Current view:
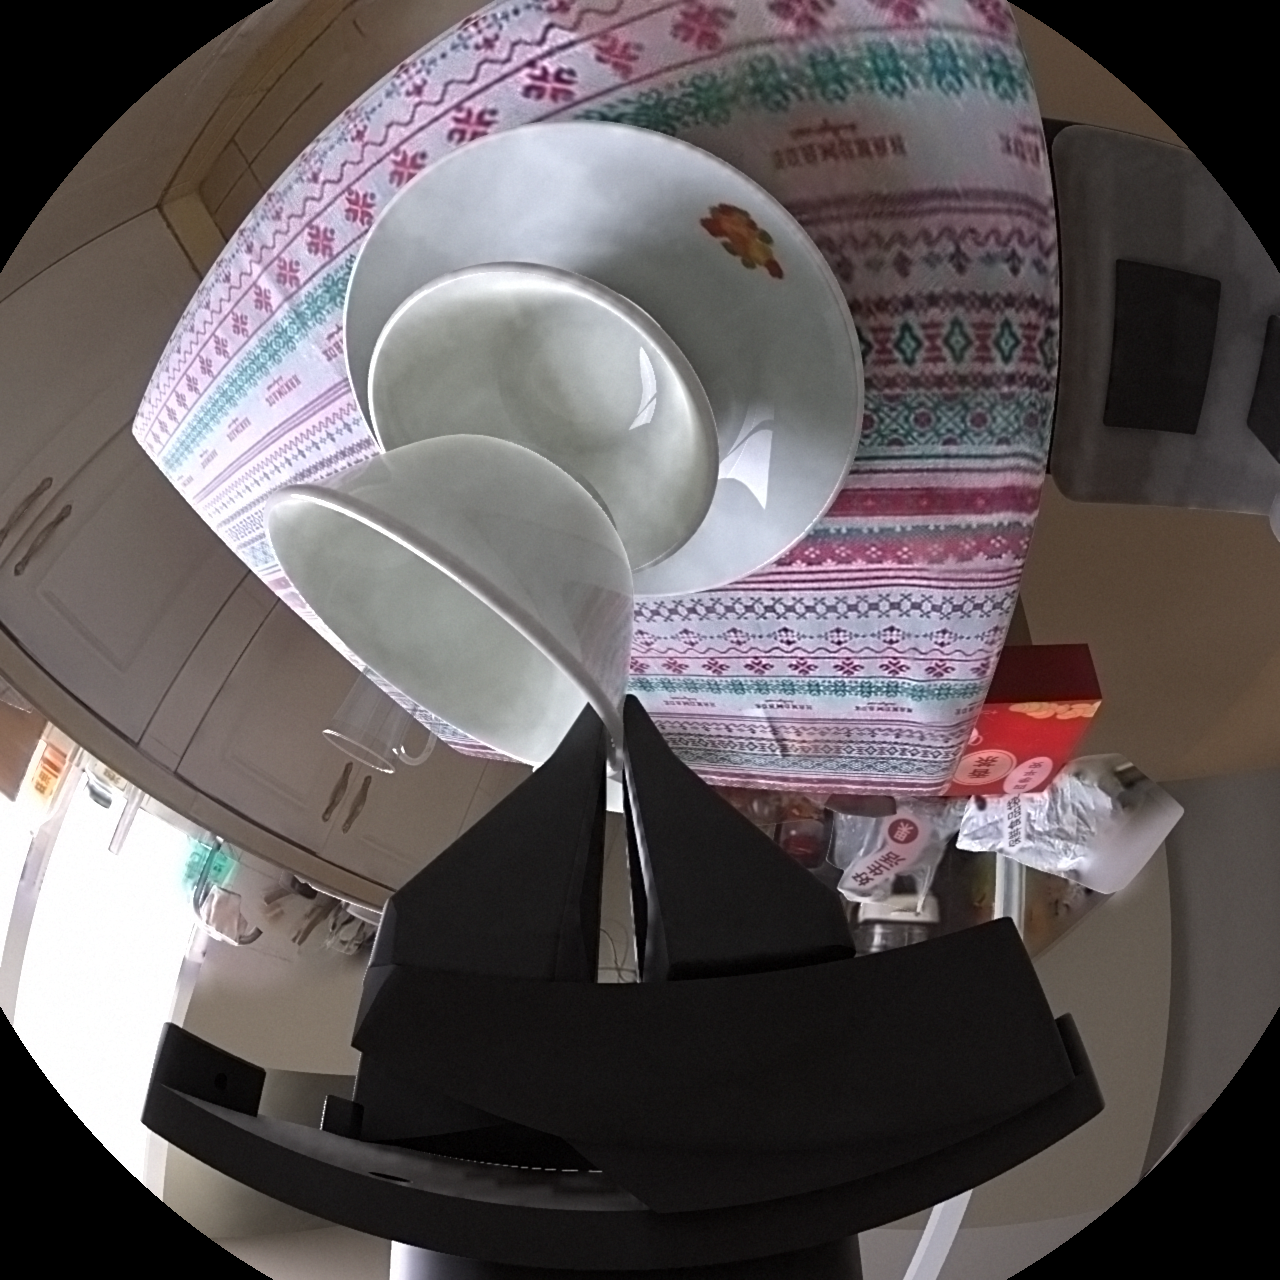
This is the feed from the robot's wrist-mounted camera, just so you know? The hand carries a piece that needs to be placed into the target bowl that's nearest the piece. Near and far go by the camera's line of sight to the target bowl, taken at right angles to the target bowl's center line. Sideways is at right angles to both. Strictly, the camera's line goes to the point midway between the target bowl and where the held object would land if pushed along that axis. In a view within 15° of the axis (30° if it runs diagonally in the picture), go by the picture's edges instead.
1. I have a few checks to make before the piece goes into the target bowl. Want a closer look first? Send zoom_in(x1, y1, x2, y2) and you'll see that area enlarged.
zoom_in(200, 150, 950, 900)
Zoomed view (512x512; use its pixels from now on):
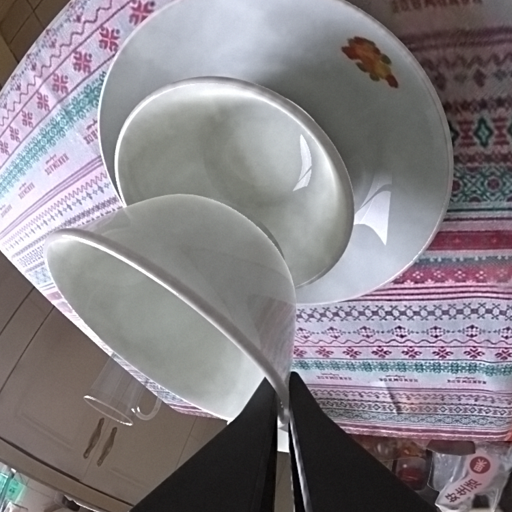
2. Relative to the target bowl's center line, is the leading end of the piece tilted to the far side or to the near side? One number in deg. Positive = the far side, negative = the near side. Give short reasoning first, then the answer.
If it were straight, the piece would be seen about 49° from end-on
It's seen about 55° from end-on
Its tail end leans 55 - 49 = 6° to the far side, so its leading end points to the near side
Answer: -6
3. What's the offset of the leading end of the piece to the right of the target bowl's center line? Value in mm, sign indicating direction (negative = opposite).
13.7
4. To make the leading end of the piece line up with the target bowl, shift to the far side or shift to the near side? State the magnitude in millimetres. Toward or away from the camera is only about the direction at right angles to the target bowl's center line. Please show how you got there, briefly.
Leading end at (229, 249), target bowl at (219, 205)
Gap along the axis ≈ 7.1 mm
Pushed straight in, it lands at (235, 239)
Its miss has a component of 20.3 px to the far side
Scale that way ≈ 1.67 px/mm
Offset = 20.3 / 1.67 = 12.2 mm
Answer: 12.2 mm to the near side
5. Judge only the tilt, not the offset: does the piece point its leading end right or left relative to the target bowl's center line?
right
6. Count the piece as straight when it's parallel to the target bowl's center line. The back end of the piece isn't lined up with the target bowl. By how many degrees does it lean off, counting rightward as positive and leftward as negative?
-7°
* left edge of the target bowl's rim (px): (120, 145)
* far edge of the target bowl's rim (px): (183, 267)
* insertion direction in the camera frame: [0.25, -0.80, 0.55]
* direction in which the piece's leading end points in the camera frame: [0.41, -0.77, 0.49]
